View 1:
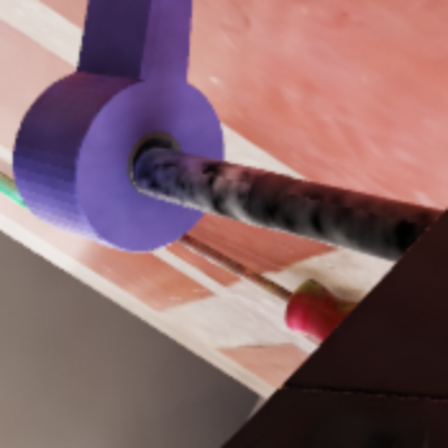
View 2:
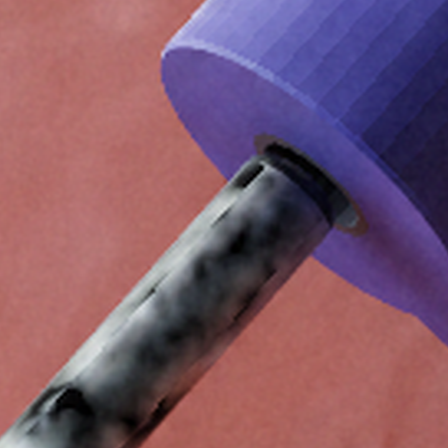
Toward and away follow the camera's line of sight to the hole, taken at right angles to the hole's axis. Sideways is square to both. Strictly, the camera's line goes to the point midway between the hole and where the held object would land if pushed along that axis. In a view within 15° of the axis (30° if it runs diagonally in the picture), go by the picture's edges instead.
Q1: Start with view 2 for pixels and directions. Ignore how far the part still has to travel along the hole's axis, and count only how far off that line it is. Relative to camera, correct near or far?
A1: Far

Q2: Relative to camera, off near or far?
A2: Near

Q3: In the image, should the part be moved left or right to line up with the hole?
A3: Right

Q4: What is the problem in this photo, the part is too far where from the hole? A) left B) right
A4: A

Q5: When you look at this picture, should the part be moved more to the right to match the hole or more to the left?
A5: right
